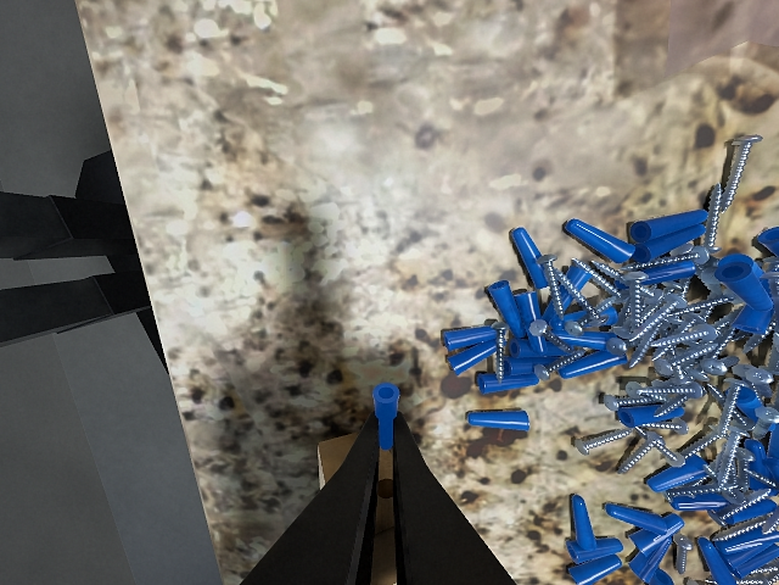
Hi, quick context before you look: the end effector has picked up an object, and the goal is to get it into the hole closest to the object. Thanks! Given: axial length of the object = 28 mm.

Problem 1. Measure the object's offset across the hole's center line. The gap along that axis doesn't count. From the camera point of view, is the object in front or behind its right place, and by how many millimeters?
Behind, 3 mm
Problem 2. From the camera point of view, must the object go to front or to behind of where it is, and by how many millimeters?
To front, 3 mm
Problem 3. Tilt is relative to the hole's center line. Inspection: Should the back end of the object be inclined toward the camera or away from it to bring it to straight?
The back end should be inclined 14° away from the camera.
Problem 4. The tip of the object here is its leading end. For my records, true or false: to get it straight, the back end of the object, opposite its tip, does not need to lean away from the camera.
False
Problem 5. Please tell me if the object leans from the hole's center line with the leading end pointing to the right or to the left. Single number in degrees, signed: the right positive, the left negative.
0
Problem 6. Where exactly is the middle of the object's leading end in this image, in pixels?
(386, 445)
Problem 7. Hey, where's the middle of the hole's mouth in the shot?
(386, 488)
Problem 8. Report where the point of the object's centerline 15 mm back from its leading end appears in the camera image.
(386, 418)
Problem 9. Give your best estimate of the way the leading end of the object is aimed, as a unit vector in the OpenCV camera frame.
[-0.01, 0.90, 0.43]
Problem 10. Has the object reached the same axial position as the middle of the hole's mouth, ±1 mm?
no
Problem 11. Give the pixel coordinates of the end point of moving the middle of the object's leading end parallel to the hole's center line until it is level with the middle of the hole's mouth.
(385, 481)
